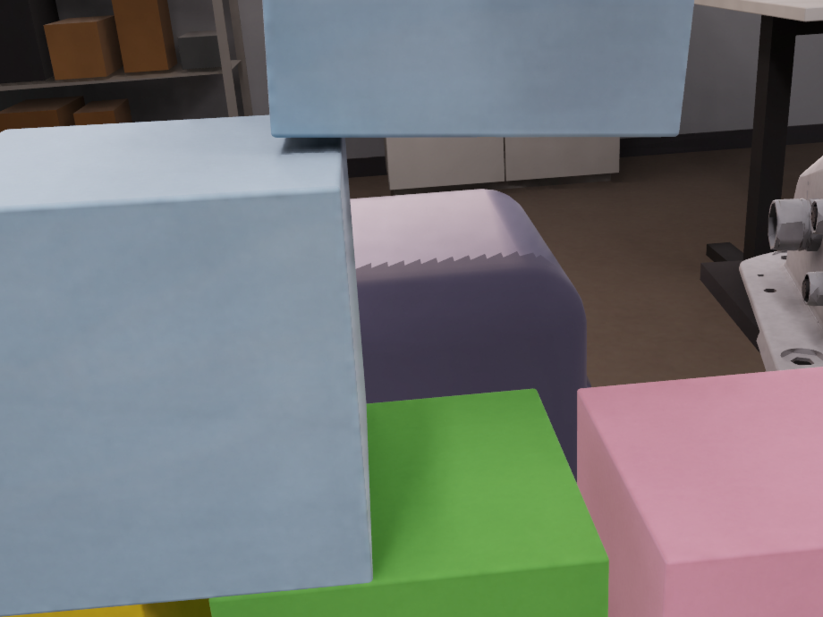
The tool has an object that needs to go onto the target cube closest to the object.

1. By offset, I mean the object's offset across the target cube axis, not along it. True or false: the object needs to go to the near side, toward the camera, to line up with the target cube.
True
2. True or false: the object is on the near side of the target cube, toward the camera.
False
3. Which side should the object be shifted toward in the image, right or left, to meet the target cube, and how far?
Left, 1.6 mm
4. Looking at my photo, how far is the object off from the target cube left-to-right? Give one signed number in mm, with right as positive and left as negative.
+1.6 mm
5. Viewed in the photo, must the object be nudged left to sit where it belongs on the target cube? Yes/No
Yes
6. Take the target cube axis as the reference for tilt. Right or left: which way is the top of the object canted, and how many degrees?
Right, 4 degrees
